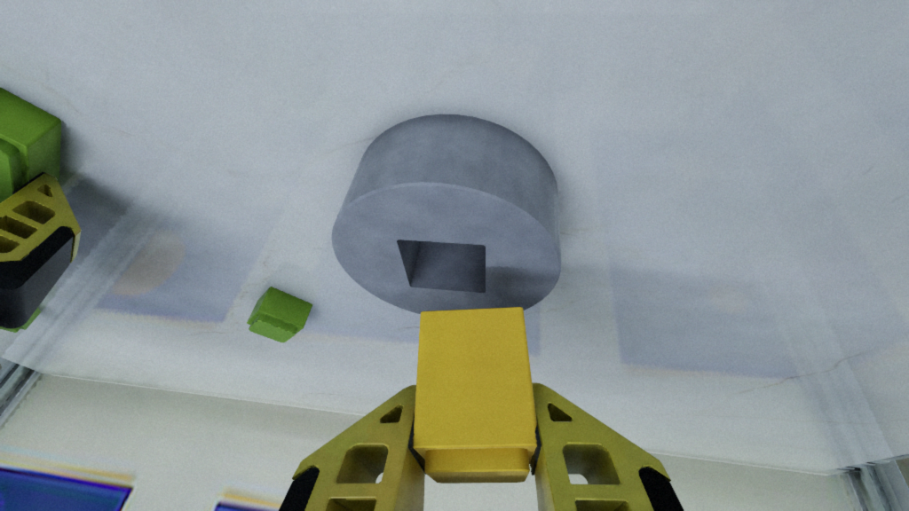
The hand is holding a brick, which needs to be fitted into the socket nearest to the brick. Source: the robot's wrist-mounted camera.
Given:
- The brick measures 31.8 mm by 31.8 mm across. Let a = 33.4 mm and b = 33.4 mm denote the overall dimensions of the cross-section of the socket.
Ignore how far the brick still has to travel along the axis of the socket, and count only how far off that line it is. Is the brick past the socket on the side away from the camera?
No

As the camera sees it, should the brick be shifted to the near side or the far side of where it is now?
the far side

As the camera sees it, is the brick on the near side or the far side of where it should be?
the near side

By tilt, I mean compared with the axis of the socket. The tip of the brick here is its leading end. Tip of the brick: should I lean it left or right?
Right.

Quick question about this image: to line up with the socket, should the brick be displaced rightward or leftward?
It should be displaced leftward.

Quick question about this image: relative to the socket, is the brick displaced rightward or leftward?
It's displaced rightward.
